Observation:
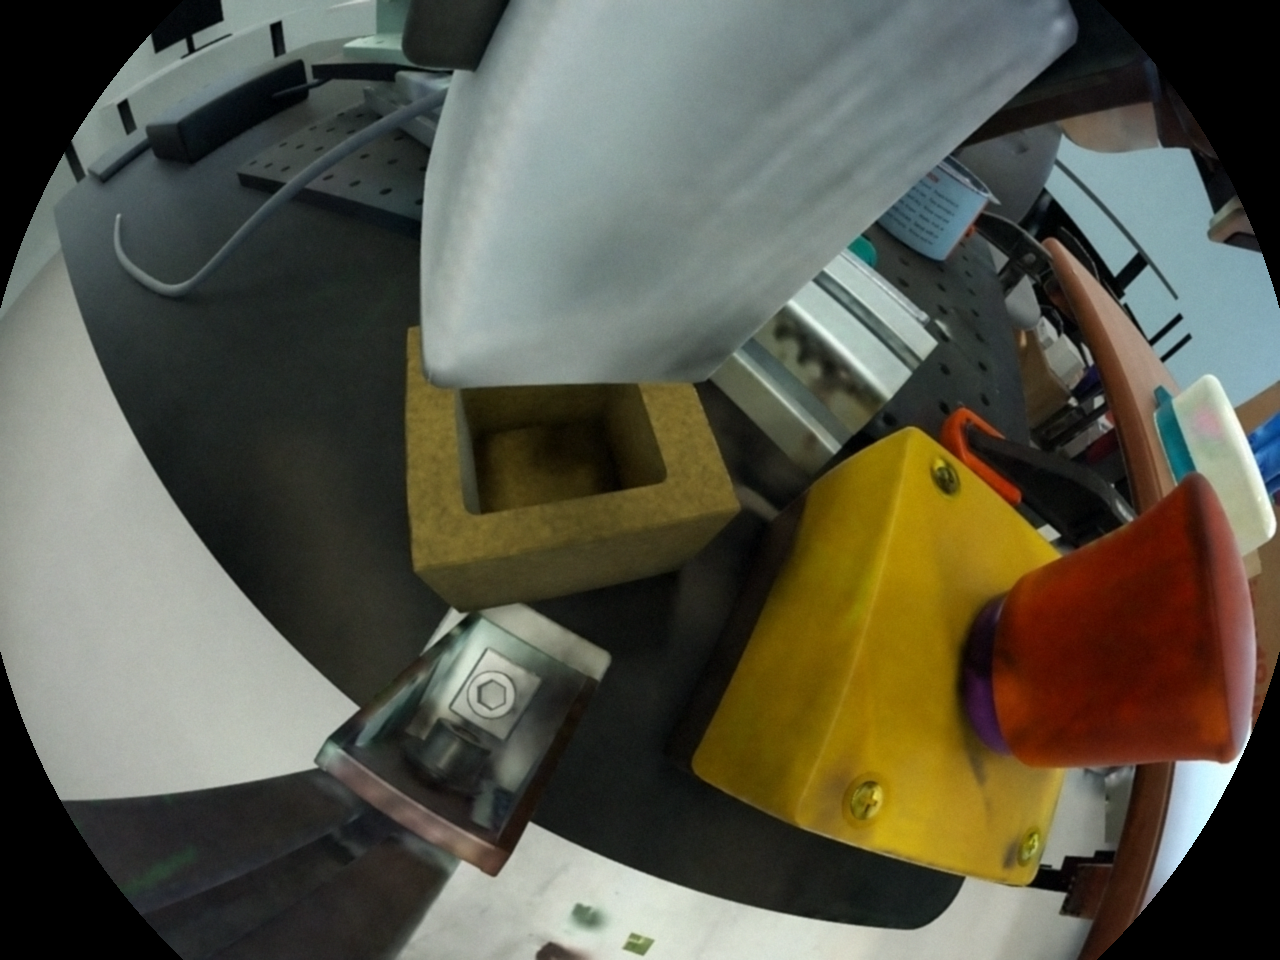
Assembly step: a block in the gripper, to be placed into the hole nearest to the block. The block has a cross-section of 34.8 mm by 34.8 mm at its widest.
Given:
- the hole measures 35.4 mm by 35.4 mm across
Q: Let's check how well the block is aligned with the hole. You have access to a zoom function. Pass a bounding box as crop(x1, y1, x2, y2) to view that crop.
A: crop(210, 0, 970, 760)
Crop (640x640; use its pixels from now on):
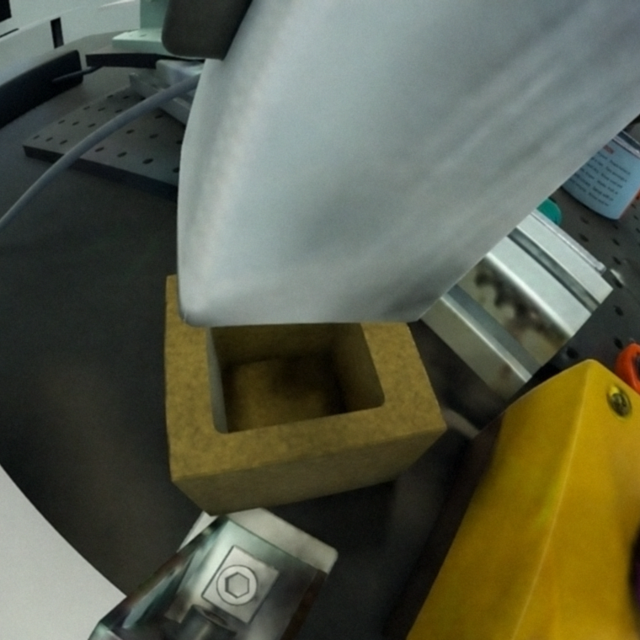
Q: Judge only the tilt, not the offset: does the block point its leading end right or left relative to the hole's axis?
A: left
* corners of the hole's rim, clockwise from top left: [203, 297], [346, 281], [387, 405], [214, 435]
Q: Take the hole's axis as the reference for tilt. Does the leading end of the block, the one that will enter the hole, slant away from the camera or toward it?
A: away
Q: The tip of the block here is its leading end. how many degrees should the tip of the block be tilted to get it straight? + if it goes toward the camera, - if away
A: +9.4°
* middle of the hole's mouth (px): [287, 346]
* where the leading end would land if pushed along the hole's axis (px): [286, 346]
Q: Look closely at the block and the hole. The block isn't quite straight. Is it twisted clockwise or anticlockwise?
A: anticlockwise
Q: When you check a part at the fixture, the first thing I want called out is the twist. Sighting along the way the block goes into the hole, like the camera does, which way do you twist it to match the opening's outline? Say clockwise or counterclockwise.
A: clockwise
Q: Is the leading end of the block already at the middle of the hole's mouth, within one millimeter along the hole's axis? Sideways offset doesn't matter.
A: no
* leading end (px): [293, 226]
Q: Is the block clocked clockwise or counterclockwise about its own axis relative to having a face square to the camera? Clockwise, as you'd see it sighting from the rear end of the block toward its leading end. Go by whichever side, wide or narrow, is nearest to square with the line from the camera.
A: counterclockwise
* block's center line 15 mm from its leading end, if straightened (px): [301, 137]
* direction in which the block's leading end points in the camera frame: [-0.44, 0.27, 0.86]
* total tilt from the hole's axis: 17.7°
